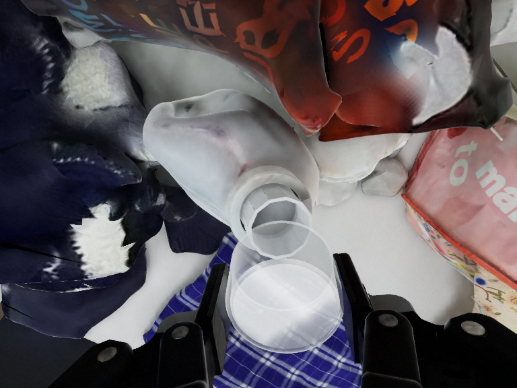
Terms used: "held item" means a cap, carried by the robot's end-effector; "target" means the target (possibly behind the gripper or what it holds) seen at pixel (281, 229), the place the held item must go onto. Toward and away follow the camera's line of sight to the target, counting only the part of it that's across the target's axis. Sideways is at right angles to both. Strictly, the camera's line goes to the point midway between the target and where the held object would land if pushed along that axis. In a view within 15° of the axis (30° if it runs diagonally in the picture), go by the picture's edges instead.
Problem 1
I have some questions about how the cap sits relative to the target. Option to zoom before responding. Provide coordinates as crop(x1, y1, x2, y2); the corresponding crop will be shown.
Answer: crop(170, 150, 380, 360)
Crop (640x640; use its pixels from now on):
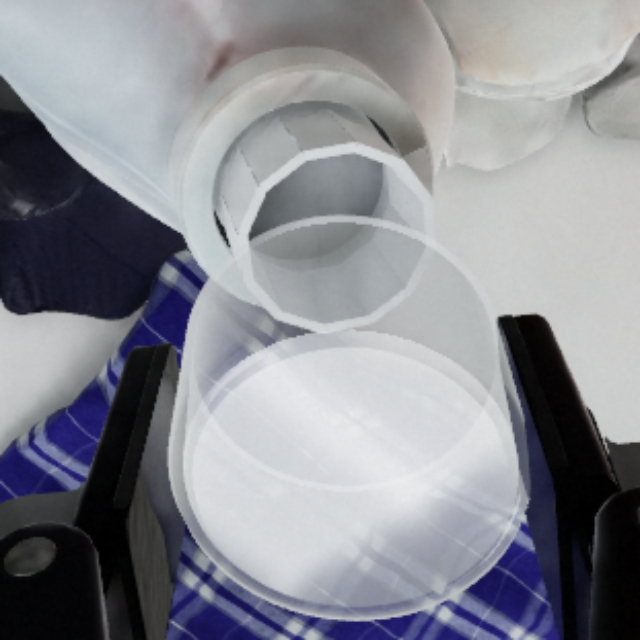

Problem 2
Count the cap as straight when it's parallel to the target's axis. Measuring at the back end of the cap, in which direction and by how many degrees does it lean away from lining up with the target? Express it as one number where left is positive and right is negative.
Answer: +13°

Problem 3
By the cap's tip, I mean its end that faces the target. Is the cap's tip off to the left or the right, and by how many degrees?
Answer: The right, 13°

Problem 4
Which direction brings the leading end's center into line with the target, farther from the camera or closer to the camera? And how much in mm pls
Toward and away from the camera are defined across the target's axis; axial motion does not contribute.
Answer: farther, 8 mm

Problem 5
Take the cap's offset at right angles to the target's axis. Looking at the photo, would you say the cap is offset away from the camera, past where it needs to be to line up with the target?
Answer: No
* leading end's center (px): (342, 360)
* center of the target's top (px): (338, 240)
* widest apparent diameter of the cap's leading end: 318 px
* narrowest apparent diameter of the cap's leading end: 275 px
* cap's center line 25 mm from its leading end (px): (347, 476)
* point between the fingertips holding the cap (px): (344, 386)
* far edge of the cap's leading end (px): (409, 479)
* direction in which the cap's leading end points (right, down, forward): [0.05, -0.33, 0.94]
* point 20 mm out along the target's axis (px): (367, 286)
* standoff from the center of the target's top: 47 mm
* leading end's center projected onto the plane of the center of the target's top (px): (279, 233)
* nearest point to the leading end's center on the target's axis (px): (418, 367)
